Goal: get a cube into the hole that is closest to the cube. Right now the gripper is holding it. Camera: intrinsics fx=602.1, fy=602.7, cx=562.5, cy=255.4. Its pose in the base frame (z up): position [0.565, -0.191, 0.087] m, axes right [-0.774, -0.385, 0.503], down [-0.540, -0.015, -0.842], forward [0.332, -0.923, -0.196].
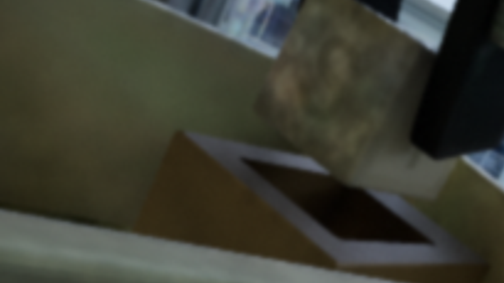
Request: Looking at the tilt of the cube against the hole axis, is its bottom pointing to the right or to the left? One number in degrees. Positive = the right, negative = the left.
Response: -2

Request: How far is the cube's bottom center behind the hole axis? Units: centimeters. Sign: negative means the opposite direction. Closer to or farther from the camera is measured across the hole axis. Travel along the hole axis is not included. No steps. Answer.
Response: 0.24

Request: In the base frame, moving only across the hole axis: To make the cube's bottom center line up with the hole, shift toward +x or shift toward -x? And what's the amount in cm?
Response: -x, 0.42 cm

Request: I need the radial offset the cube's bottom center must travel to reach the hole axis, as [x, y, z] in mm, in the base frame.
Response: [-4.2, -0.4, 0.0]

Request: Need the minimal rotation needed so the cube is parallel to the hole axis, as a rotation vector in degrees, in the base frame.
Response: [-1, 1, 0]

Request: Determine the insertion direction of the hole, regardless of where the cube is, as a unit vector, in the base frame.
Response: [0.00, 0.00, -1.00]

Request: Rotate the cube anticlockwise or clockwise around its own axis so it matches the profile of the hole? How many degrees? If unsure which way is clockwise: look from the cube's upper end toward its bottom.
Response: clockwise, 1°
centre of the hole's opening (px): (344, 204)
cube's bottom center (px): (347, 160)
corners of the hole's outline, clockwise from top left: (237, 156), (348, 177), (437, 245), (338, 239)
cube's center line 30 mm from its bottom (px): (413, 36)
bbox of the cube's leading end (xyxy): [247, 109, 434, 203]
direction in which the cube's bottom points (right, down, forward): [-0.53, 0.83, 0.19]
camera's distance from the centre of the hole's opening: 14.1 cm
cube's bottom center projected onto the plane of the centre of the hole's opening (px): (330, 194)
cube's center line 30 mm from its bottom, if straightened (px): (410, 34)
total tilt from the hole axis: 2°
